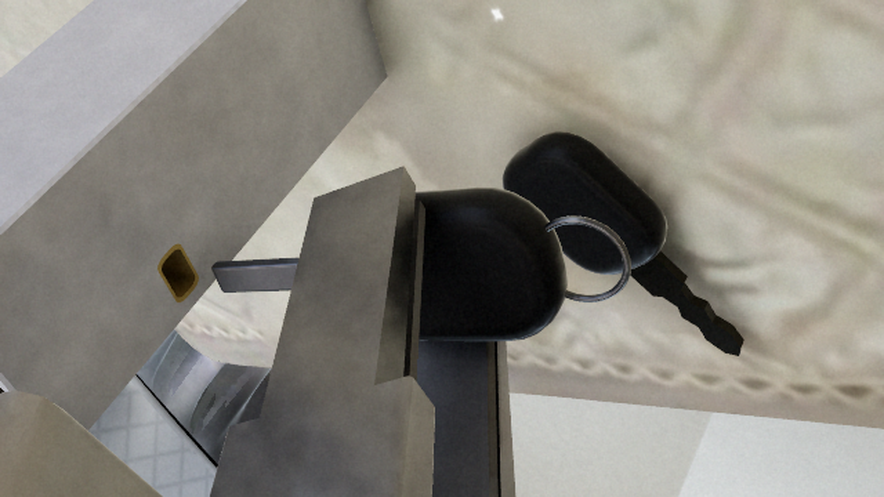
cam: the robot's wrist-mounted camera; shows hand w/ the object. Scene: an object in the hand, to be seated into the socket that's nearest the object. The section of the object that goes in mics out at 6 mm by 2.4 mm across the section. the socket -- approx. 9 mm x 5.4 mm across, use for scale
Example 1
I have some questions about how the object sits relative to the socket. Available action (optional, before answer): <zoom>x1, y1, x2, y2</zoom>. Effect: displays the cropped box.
<zoom>150, 140, 380, 370</zoom>
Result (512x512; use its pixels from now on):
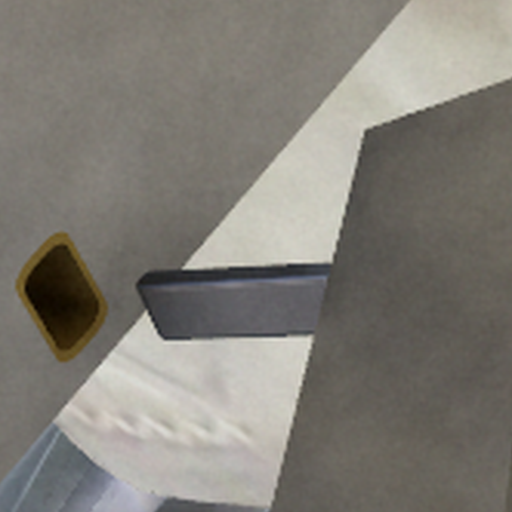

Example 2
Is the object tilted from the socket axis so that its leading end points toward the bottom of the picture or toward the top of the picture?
down

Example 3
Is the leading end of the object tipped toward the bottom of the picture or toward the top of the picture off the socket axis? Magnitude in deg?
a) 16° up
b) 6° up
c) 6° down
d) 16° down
d
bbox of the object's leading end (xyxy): [131, 271, 171, 340]
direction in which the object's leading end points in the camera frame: [-0.88, 0.05, 0.47]

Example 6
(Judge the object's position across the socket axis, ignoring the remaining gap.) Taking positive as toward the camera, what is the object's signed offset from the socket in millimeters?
-5.5 mm
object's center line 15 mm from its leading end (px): (301, 299)

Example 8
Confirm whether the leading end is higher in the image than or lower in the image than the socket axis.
higher

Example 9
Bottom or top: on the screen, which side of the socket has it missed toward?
top

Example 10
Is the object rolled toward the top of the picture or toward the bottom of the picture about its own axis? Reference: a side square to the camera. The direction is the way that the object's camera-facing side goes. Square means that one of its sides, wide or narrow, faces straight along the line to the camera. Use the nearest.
down
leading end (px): (151, 306)
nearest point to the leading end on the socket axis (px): (102, 310)
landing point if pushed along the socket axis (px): (112, 293)

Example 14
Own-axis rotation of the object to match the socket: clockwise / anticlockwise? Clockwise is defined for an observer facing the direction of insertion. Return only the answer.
anticlockwise

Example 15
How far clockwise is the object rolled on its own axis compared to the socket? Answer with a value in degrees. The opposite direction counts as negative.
+13
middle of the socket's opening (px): (62, 297)
